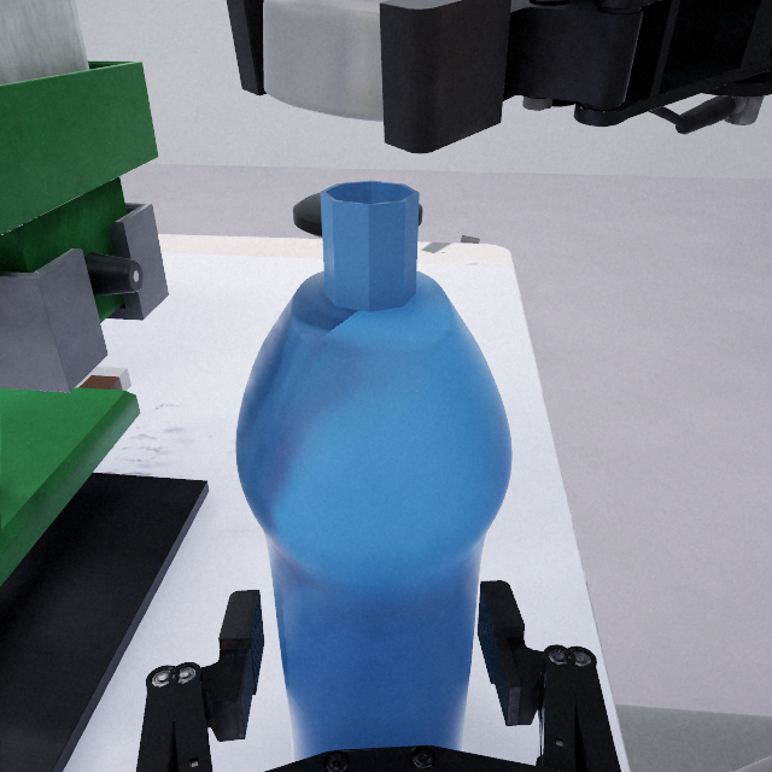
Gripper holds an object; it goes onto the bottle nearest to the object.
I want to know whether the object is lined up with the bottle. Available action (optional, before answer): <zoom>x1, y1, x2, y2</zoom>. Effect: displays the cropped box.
<zoom>190, 0, 500, 310</zoom>
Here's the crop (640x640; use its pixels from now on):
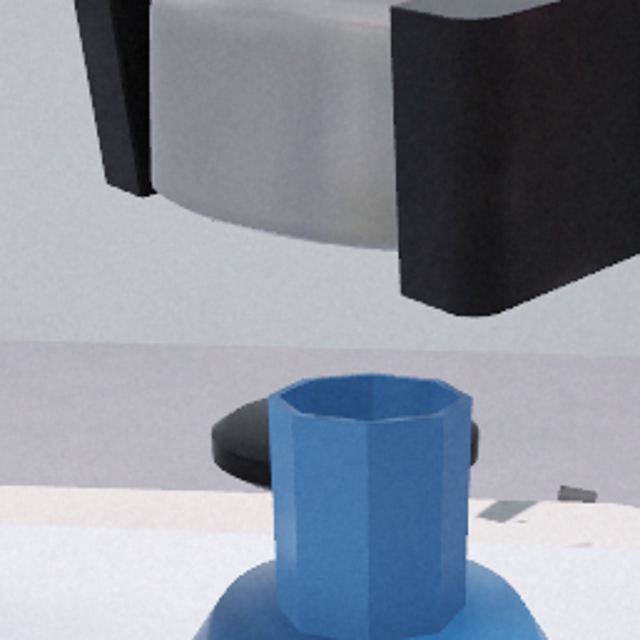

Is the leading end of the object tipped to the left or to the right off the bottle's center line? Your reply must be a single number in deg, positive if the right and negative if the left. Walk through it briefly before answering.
Leading end at (358, 203)
10 mm back along its center line: (368, 66)
If it were straight, that would be at (356, 64)
The difference has a component of 11.5 px to the right
At about 12.76 px/mm, that's 11.5 / 12.76 = 0.9 mm
Its back end leans asin(0.9 / 10) = 5° that way, so its leading end points to the left
Answer: -5

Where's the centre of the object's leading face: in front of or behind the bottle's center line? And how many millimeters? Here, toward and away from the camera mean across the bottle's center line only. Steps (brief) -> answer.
Leading end at (358, 203), bottle at (369, 396)
Gap along the axis ≈ 16.1 mm
Pushed straight on, it lands at (360, 400)
Its miss has a component of 4.5 px toward the viewer
Scale that way ≈ 2.83 px/mm
Offset = 4.5 / 2.83 = 1.6 mm
Answer: in front, 1.6 mm

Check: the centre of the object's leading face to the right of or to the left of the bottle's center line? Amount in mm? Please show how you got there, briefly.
Leading end at (358, 203), bottle at (369, 396)
Gap along the axis ≈ 16.1 mm
Pushed straight on, it lands at (360, 400)
Its miss has a component of 9.2 px to the left
Scale that way ≈ 11.18 px/mm
Offset = 9.2 / 11.18 = 0.8 mm
Answer: left, 0.8 mm

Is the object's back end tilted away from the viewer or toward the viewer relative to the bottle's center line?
toward
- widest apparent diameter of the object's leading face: 409 px
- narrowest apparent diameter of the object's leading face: 85 px
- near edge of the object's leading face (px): (356, 251)
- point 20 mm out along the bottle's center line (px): (367, 149)
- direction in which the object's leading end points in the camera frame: [-0.10, 0.81, 0.57]
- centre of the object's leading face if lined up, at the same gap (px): (368, 201)
